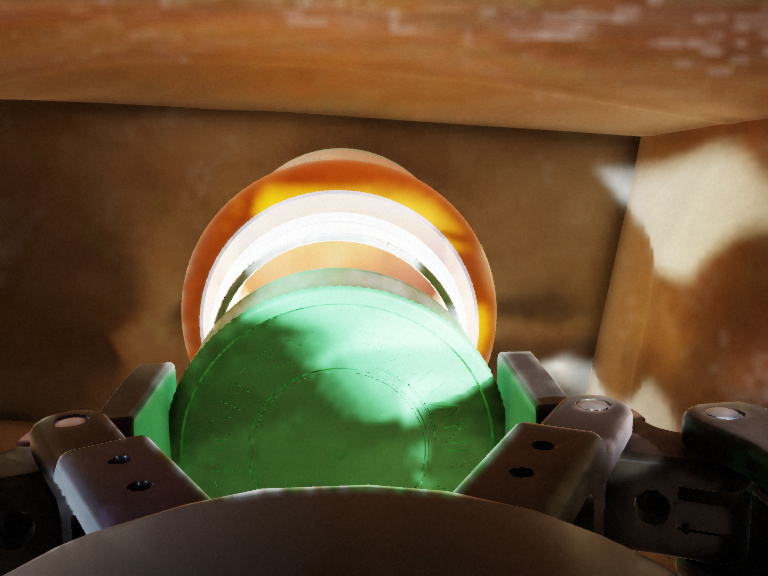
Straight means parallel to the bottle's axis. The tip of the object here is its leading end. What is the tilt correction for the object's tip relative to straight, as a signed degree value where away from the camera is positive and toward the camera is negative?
+4°
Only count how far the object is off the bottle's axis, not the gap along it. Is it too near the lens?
No
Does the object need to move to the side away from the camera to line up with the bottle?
No
